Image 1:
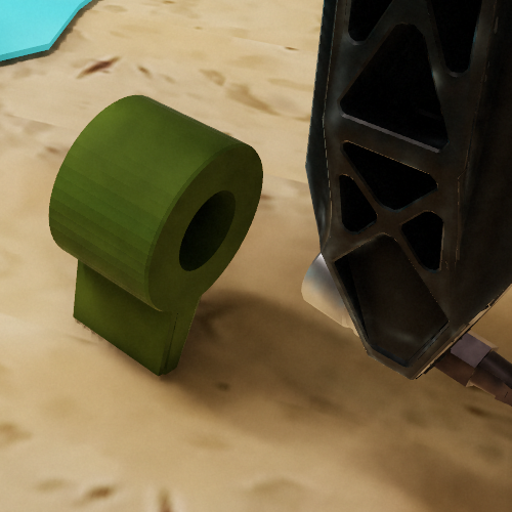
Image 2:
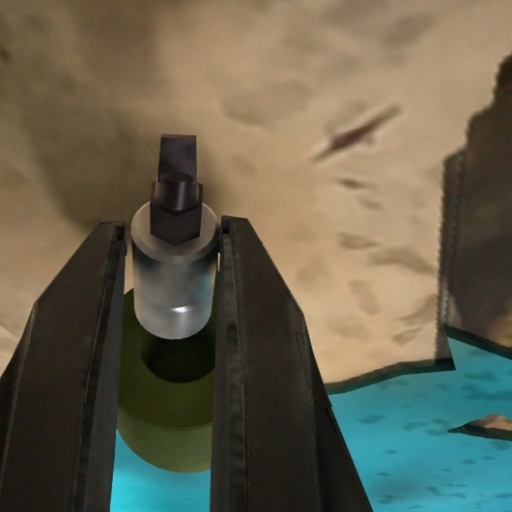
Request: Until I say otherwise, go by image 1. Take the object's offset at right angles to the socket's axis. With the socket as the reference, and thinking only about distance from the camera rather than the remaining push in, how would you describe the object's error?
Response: Closer to the camera than the target
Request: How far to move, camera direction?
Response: 3.2 mm away from the camera.
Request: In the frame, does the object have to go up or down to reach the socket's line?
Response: It has to go down in the frame.
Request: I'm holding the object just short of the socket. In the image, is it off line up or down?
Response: up
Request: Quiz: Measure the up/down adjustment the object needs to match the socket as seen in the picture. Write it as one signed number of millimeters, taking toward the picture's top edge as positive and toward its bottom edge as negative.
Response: -3.9 mm
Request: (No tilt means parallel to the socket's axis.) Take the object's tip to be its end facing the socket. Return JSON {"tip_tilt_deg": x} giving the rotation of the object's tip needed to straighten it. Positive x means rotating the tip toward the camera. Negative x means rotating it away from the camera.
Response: {"tip_tilt_deg": 2.3}
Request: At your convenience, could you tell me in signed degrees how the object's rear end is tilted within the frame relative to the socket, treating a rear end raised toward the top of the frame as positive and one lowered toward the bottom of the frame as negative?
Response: -4.1°
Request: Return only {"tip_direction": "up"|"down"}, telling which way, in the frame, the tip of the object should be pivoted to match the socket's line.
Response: {"tip_direction": "down"}
